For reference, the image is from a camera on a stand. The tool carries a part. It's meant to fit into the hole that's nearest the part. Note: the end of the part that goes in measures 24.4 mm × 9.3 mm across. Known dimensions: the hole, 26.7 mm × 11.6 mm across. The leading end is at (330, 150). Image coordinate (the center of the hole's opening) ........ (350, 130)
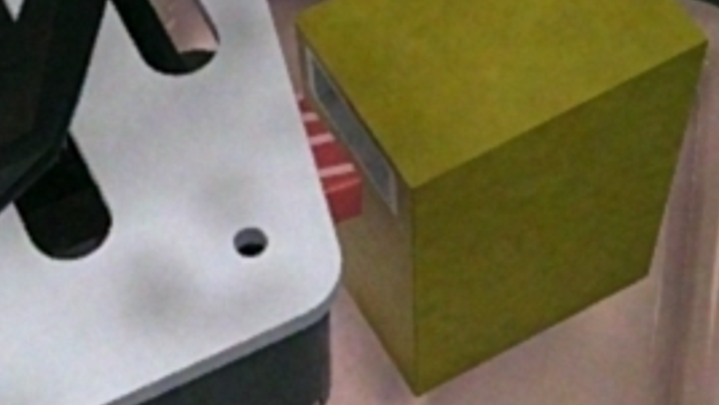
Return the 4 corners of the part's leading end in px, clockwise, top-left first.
(297, 87), (365, 178), (365, 215), (298, 124)
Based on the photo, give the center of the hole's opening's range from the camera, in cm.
26.8 cm
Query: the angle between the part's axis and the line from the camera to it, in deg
71
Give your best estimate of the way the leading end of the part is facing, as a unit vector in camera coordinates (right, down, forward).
[0.90, -0.35, 0.24]
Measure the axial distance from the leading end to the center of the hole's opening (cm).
0.6
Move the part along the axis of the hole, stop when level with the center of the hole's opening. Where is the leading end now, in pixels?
(360, 135)
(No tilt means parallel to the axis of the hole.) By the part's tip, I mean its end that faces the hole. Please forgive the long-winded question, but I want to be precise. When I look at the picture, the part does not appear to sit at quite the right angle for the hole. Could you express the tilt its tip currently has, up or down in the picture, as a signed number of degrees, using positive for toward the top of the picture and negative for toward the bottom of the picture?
-6°
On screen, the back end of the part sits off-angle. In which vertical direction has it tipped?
Up
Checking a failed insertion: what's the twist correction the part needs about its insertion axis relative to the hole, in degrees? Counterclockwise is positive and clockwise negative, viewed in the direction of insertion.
-9°
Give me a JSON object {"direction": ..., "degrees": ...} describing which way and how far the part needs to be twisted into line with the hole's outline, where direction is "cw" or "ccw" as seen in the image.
{"direction": "cw", "degrees": 9}
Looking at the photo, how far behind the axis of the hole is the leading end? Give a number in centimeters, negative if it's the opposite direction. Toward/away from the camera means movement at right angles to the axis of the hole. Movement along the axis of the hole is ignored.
-0.4
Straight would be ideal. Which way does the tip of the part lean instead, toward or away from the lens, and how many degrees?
Away from the lens, 6°
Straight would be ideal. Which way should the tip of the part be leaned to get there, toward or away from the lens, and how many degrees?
Toward the lens, 6°
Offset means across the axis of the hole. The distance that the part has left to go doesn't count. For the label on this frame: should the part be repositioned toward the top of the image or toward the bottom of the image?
Top
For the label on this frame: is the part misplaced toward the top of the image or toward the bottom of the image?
Bottom
